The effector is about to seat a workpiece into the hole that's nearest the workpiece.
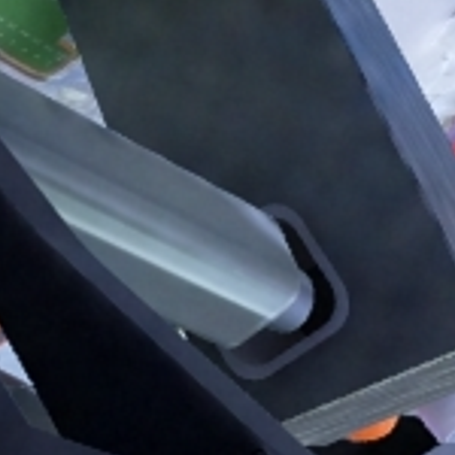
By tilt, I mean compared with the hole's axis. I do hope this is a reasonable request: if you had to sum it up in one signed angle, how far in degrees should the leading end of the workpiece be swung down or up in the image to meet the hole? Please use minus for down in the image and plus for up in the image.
+9.9°
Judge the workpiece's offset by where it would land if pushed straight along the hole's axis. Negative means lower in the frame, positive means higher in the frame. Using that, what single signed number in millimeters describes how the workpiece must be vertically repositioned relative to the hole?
+0.7 mm
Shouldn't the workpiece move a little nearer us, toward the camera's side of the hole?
No
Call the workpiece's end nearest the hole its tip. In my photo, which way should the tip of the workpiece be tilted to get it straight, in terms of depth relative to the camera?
Away from the camera
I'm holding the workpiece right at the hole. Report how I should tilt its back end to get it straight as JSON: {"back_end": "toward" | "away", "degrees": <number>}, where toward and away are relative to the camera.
{"back_end": "toward", "degrees": 17.6}
